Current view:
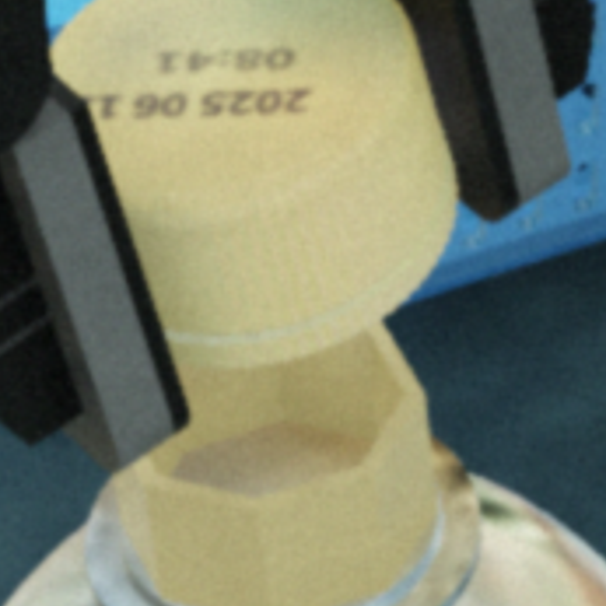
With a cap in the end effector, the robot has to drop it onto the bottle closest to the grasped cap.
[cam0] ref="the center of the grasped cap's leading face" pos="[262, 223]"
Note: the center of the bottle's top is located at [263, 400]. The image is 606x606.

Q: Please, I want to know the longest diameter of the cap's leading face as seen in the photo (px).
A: 399 px

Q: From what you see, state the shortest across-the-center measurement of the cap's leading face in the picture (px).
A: 276 px

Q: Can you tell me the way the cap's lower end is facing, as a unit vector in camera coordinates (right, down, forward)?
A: [0.25, 0.67, 0.70]

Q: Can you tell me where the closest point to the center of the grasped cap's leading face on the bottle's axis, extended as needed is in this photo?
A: [236, 208]

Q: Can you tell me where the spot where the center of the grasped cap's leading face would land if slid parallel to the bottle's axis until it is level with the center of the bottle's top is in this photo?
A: [288, 415]

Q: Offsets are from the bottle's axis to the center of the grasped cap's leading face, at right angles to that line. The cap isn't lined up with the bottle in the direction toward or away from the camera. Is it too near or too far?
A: Too near

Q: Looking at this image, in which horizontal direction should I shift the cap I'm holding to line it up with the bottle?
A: To the left.

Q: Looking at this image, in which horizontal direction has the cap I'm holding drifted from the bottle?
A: To the right.

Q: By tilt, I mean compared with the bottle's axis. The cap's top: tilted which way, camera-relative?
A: Toward the camera.

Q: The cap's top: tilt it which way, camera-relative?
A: Away from the camera.

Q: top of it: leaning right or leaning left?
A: left

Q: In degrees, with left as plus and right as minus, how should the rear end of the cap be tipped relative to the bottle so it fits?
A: -6°
